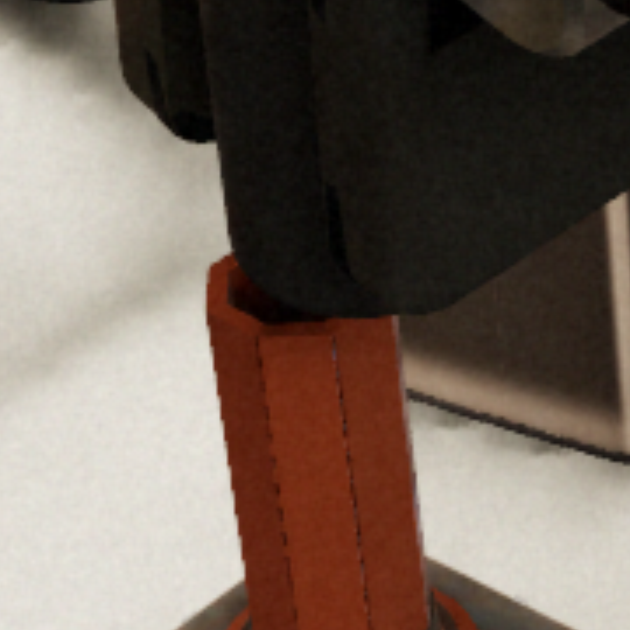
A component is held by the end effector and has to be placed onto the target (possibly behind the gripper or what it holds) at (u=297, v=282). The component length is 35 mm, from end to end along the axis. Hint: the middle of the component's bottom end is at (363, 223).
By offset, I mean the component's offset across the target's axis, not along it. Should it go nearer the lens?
No

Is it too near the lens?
Yes

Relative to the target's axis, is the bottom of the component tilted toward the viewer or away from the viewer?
away

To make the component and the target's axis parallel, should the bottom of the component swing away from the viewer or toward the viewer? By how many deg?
toward, 12°

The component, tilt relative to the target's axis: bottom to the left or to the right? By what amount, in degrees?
left, 1°
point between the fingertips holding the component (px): (404, 111)
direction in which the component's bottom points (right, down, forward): [0.23, 0.70, 0.68]
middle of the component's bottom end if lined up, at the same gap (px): (283, 178)
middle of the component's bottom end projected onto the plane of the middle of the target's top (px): (376, 330)
